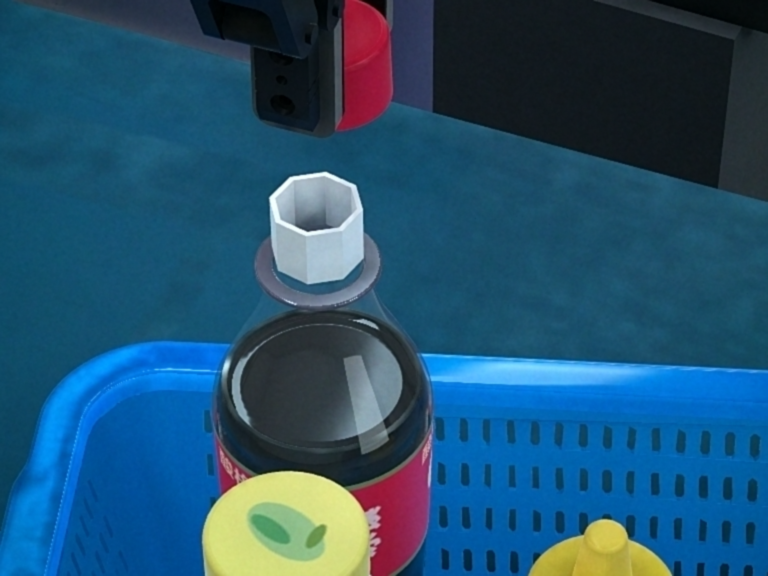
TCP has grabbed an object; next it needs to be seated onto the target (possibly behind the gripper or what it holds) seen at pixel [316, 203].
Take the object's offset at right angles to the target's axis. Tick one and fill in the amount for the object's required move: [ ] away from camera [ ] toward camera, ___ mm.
Toward camera, 6.5 mm
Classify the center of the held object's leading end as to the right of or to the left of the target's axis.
right
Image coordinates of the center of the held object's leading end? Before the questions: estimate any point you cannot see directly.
(333, 92)
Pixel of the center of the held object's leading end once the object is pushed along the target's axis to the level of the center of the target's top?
(336, 186)
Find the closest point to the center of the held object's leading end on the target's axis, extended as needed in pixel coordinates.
(312, 109)
